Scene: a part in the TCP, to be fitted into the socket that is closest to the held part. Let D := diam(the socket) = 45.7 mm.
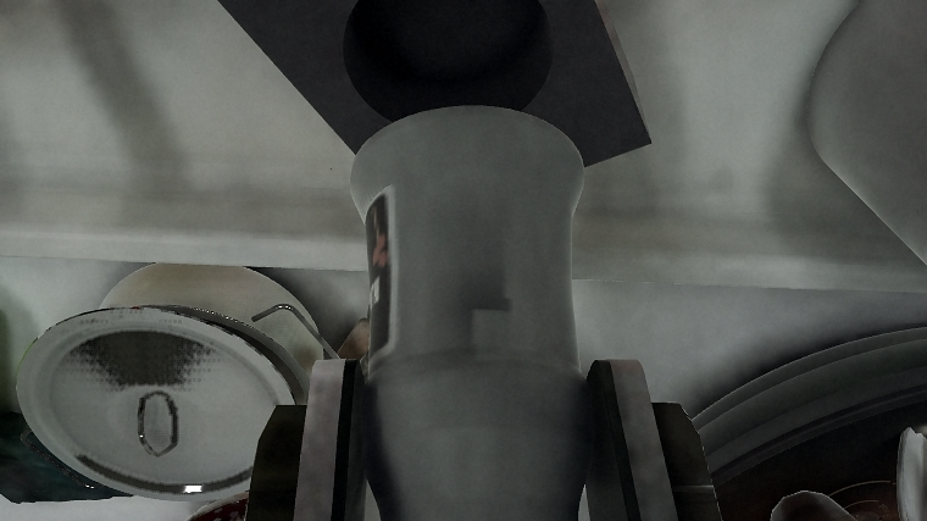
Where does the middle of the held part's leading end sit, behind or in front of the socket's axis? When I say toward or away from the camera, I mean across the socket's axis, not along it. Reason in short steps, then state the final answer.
Leading end at (466, 178), socket at (448, 57)
Gap along the axis ≈ 34.4 mm
Pushed straight in, it lands at (461, 65)
Its miss has a component of 8.7 px away from the viewer
Scale that way ≈ 3.78 px/mm
Offset = 8.7 / 3.78 = 2.3 mm
So: Behind
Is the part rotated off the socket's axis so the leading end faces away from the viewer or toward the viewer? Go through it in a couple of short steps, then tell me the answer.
If it were straight, the part would be seen about 46° from end-on
It's seen about 56° from end-on
Its tail end leans 56 - 46 = 10° away from the viewer, so its leading end points toward the viewer
So: Toward
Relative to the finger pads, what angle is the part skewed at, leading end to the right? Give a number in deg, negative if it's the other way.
0
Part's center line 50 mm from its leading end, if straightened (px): (478, 423)
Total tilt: 10°
